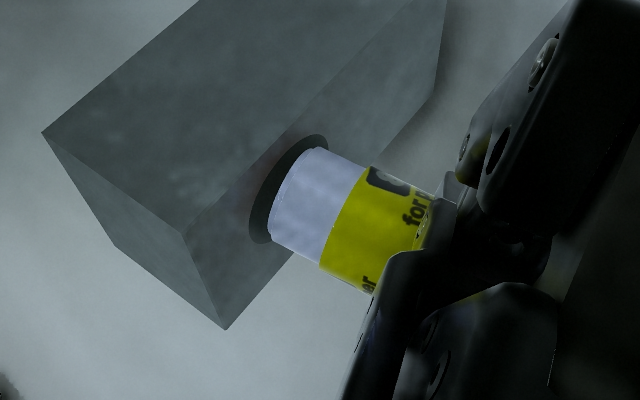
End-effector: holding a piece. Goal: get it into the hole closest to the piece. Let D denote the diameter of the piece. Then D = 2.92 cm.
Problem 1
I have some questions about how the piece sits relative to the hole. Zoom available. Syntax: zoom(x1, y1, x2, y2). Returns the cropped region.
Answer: zoom(170, 30, 460, 320)
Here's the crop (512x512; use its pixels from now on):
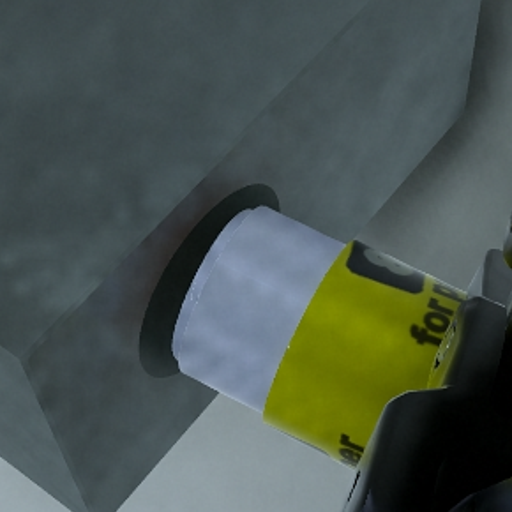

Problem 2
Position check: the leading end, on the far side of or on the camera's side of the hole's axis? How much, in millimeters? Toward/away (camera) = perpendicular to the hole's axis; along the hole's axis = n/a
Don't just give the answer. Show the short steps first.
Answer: Leading end at [211, 283], hole at [212, 282]
Gap along the axis ≈ 4.1 mm
Pushed straight in, it lands at [190, 269]
Its miss has a component of 26.2 px towards the camera
Scale that way ≈ 2.69 px/mm
Offset = 26.2 / 2.69 = 9.7 mm
Answer: 9.7 mm to the camera's side

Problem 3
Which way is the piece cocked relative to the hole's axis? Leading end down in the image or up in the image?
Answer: Down

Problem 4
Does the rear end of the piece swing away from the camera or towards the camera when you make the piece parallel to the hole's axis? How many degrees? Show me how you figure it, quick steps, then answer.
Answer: If it were straight, the piece would be seen about 67° from end-on
It's seen about 77° from end-on
Its rear end leans 77 - 67 = 10° away from the camera, so its leading end points towards the camera
Answer: 10 deg towards
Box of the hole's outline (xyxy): [138, 183, 280, 377]
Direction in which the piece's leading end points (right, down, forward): [-0.88, -0.44, 0.17]
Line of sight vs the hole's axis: 67 deg
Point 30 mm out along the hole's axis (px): [373, 385]
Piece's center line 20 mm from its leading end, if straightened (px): [323, 354]
